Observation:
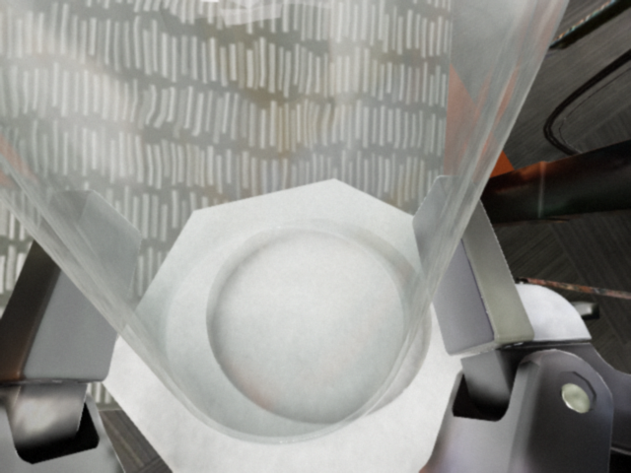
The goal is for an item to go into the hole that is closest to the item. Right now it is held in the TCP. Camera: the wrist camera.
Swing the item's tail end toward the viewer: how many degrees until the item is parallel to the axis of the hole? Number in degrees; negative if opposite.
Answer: 3.5
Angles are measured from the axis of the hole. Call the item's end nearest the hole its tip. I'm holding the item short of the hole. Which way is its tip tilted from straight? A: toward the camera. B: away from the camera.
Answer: A
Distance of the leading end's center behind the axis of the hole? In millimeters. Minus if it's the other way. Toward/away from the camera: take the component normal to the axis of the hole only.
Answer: -9.0
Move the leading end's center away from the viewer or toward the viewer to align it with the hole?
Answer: Away
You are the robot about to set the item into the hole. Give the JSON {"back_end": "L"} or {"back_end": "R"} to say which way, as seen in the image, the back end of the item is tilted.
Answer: {"back_end": "L"}
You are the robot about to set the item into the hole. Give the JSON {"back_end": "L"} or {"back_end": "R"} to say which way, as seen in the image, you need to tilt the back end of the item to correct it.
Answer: {"back_end": "R"}
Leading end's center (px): [287, 305]
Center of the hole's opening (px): [320, 295]
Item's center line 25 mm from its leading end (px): [282, 257]
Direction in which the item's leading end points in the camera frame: [-0.01, 0.71, 0.70]
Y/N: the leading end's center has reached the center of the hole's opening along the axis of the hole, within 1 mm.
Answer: No
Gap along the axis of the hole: 7.8 mm
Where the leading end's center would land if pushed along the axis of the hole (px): [288, 316]
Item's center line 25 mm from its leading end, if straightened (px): [285, 261]
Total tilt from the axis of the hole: 4.0°
